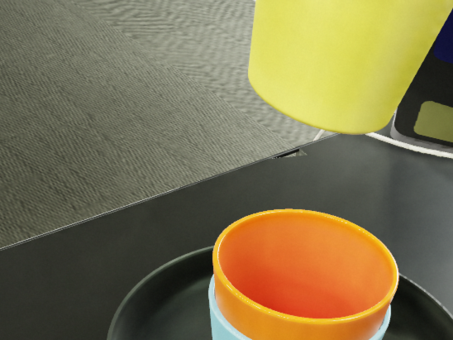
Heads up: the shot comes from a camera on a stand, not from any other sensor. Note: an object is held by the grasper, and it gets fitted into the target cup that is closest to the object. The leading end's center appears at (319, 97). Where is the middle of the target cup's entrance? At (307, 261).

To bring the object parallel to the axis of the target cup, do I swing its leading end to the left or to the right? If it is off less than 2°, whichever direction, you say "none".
right

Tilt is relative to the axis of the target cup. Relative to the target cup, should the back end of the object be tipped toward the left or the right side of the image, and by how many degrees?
Toward the left side, 8 degrees

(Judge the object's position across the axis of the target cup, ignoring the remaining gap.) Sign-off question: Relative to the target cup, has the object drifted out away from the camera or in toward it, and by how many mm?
Out away from the camera, 4.4 mm

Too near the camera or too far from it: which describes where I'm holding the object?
Too far from it.

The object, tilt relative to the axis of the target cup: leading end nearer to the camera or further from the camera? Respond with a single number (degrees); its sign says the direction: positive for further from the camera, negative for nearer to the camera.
-2

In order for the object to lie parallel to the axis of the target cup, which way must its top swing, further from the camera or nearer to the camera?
nearer

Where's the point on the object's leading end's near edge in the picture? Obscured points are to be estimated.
(313, 129)

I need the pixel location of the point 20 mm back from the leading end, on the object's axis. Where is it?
(335, 48)

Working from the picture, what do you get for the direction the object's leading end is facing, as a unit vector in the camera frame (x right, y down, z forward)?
[-0.33, 0.76, 0.57]

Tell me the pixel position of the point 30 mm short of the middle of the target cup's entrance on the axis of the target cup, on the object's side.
(318, 200)

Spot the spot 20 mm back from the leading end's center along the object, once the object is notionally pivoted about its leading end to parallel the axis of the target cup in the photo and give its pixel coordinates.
(327, 46)

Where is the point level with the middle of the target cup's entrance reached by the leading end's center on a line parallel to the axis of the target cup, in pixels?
(293, 252)

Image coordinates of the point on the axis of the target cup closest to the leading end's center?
(335, 105)
